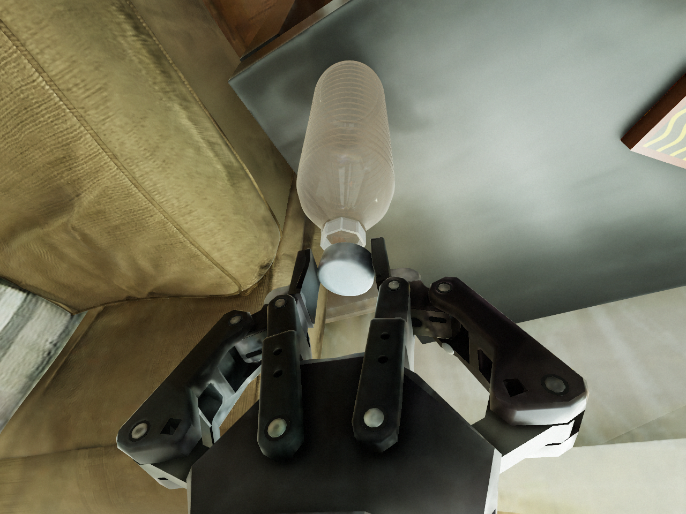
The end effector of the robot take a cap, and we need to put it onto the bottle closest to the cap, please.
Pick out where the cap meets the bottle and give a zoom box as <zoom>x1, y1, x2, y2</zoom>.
<zoom>300, 180, 400, 280</zoom>
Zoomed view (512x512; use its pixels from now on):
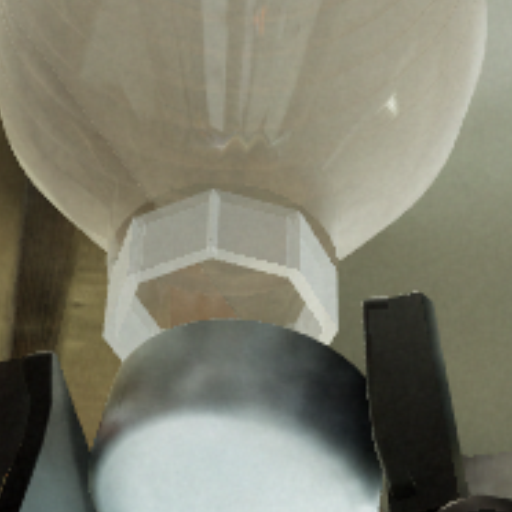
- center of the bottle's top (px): (219, 333)
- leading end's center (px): (249, 419)
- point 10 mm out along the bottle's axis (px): (217, 403)
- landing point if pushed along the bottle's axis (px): (249, 384)
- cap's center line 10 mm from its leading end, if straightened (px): (248, 491)

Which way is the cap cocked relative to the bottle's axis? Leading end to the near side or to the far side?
far side

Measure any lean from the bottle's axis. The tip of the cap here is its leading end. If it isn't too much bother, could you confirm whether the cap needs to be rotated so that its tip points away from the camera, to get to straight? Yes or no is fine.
No

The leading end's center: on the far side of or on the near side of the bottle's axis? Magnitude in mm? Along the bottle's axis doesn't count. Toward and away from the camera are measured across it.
far side, 7.7 mm

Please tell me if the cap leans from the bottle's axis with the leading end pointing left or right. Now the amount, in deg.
right, 10°

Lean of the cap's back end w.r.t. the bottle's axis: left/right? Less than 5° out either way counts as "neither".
left

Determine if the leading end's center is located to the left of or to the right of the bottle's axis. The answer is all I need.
right

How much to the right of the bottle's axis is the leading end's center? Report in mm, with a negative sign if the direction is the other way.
3.3
